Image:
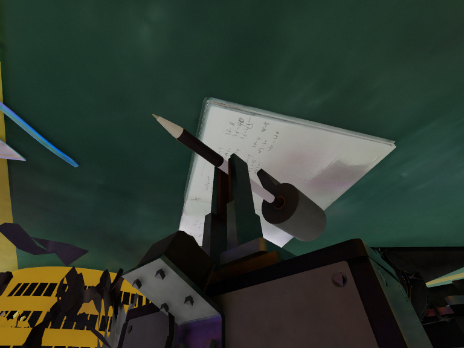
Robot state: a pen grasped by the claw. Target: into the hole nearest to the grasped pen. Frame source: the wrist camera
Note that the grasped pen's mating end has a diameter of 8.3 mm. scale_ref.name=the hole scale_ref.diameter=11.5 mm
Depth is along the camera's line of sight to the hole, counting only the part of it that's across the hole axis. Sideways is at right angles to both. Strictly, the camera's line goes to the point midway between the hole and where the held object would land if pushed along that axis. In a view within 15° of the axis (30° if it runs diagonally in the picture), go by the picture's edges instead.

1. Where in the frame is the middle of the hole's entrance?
(278, 202)

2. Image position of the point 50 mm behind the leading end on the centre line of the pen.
(245, 180)

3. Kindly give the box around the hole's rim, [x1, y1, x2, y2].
[274, 197, 284, 208]

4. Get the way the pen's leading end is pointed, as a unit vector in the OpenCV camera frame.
[0.67, 0.47, 0.58]

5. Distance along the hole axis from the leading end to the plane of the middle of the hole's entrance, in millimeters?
0.2 mm

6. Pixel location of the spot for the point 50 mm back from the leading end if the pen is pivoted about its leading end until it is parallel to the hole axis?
(243, 180)

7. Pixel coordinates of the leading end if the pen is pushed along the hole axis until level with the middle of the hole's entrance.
(278, 204)

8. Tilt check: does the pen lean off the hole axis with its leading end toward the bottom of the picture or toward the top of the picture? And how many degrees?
Down, 1°

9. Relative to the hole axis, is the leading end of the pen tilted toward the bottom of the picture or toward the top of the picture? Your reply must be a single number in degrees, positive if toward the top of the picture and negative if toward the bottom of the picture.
-1

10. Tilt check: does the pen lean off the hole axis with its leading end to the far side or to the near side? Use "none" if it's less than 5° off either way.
none
